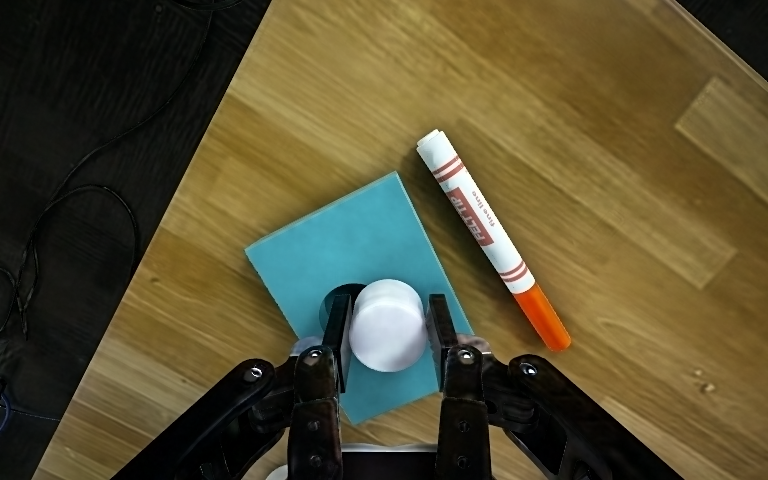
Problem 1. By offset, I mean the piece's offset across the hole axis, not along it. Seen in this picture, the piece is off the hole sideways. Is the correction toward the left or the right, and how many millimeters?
Toward the left, 16 mm

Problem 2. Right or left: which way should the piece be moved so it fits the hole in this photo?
left

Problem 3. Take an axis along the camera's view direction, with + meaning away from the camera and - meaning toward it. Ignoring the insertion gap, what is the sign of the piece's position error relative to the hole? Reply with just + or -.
-

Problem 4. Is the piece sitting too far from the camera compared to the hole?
No

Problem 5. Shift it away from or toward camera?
Away
